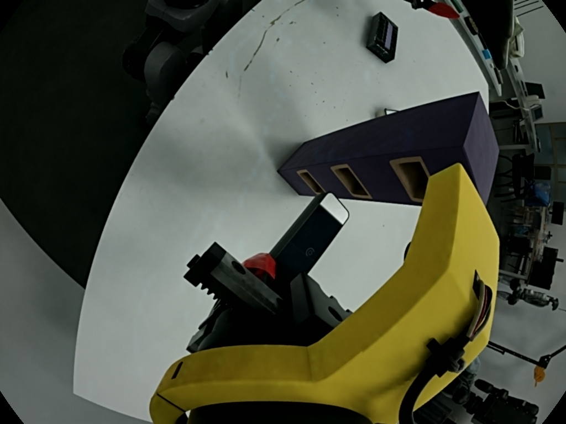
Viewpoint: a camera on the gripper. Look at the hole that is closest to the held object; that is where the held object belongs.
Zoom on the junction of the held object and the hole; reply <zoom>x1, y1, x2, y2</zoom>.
<zoom>240, 130, 420, 310</zoom>
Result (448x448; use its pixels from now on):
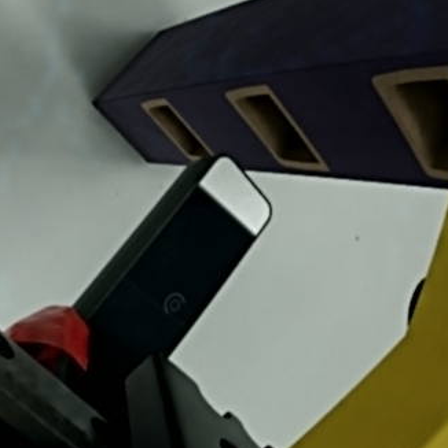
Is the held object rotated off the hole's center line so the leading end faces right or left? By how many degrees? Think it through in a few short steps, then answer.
Leading end at [235, 180]
50 mm back along its center line: [138, 306]
If it were straight, that would be at [134, 305]
The difference has a component of 3.3 px right
At about 3.43 px/mm, that's 3.3 / 3.43 = 1.0 mm
Its tail end leans asin(1.0 / 50) = 1° that way, so its leading end points left
So: Left, 1°
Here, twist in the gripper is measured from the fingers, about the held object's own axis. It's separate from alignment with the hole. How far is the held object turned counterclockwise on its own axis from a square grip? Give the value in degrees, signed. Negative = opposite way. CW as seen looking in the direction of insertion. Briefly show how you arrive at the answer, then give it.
Across its leading end, its midline runs from [211, 152] to [258, 207]
Square in the fingers, that would run from [208, 153] to [262, 206]
So it's rolled about 10° clockwise
So: -10
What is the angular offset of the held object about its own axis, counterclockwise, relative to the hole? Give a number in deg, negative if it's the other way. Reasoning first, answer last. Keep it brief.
Across its leading end, its midline runs from [211, 152] to [258, 207]
Matched to the hole, that would run from [213, 152] to [257, 207]
So it's rolled about 4° counterclockwise
So: 4
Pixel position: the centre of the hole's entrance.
[275, 130]
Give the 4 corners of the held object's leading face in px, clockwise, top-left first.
[197, 154], [227, 149], [275, 207], [243, 207]
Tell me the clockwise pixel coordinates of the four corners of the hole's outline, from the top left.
[231, 97], [268, 93], [320, 163], [281, 161]
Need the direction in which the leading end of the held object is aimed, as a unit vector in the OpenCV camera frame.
[0.62, -0.73, 0.28]
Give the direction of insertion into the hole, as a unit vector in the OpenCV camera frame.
[0.64, -0.74, 0.18]
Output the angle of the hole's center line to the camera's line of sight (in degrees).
63°
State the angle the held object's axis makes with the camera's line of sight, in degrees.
64°
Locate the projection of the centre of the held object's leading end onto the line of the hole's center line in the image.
[235, 182]
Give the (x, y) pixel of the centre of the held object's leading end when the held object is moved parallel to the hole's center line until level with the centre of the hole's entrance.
[277, 127]
